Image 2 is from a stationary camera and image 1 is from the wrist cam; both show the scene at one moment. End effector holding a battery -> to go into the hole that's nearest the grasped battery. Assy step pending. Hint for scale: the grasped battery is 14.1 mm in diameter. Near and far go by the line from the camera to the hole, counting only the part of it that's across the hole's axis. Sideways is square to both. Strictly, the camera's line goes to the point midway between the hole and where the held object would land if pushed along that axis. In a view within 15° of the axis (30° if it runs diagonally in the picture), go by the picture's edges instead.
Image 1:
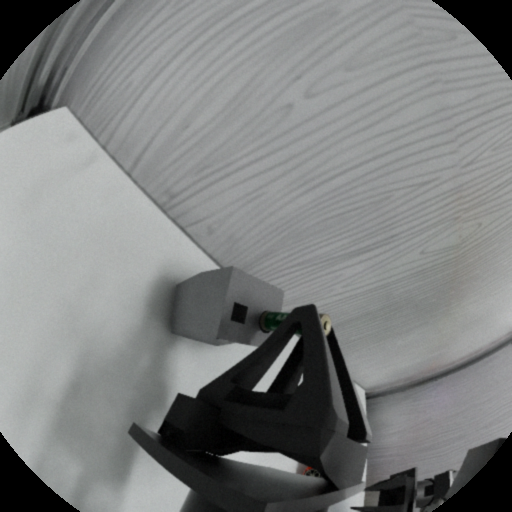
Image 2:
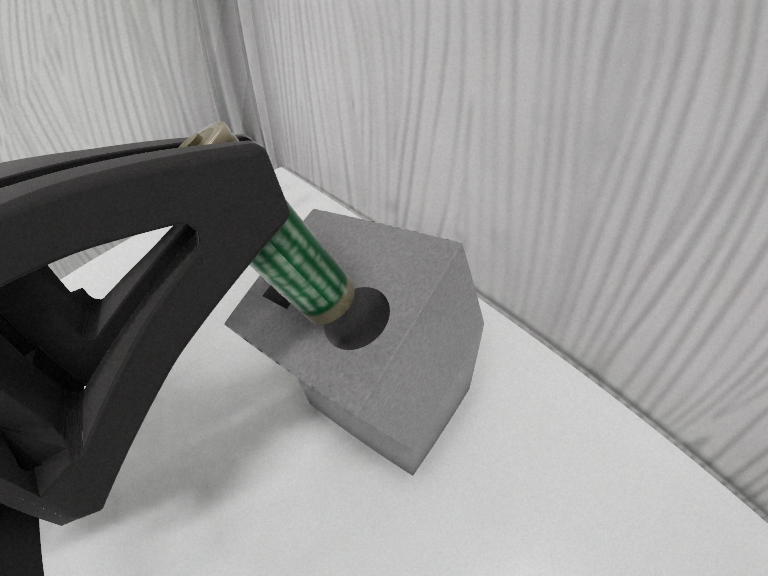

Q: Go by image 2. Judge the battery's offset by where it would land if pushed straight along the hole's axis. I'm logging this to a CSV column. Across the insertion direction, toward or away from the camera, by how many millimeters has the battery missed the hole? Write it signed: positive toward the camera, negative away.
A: -5.3

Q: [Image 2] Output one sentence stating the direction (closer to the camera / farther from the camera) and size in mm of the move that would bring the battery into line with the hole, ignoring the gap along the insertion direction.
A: Move it 5.3 mm closer to the camera.

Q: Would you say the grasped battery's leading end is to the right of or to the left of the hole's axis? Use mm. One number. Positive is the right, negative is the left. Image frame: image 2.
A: -2.0

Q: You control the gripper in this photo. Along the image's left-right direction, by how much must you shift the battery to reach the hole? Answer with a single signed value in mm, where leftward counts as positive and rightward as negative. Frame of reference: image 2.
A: -2.0 mm

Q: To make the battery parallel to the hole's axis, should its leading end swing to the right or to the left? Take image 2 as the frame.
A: left
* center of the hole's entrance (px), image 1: (267, 321)
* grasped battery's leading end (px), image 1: (266, 320)
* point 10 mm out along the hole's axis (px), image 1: (277, 322)
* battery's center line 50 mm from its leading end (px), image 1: (327, 325)
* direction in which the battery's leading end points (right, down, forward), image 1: [-0.66, 0.14, 0.74]
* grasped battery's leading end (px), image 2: (330, 300)
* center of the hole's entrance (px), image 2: (355, 317)
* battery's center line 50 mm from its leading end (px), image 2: (187, 143)
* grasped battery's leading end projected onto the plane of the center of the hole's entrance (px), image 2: (339, 310)
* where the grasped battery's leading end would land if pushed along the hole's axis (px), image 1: (261, 320)
